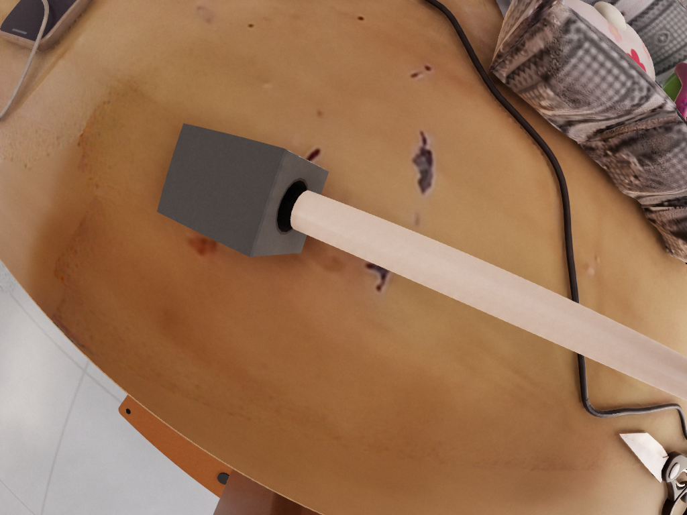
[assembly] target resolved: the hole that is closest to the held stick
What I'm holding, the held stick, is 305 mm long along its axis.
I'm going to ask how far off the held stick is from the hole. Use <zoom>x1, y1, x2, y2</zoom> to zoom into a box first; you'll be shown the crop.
<zoom>230, 80, 440, 290</zoom>
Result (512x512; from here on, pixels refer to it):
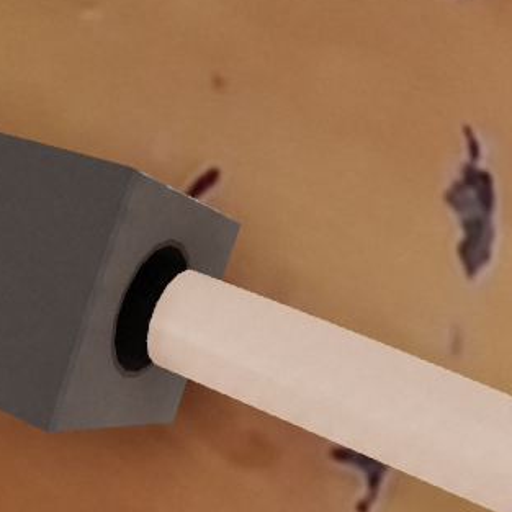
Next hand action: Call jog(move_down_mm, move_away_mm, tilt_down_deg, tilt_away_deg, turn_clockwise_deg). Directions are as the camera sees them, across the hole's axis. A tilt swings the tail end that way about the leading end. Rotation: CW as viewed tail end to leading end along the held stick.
jog(0.0, -0.2, 0, 0, 0)
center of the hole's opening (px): [152, 309]
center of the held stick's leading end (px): [174, 317]
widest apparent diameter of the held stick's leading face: 100 px
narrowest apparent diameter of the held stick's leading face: 43 px
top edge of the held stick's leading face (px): [192, 269]
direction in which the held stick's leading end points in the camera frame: [-0.89, -0.36, 0.28]
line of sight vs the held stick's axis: 65 degrees
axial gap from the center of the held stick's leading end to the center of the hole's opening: 2.7 mm
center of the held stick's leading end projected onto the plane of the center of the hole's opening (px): [153, 309]
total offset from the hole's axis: 0.2 mm
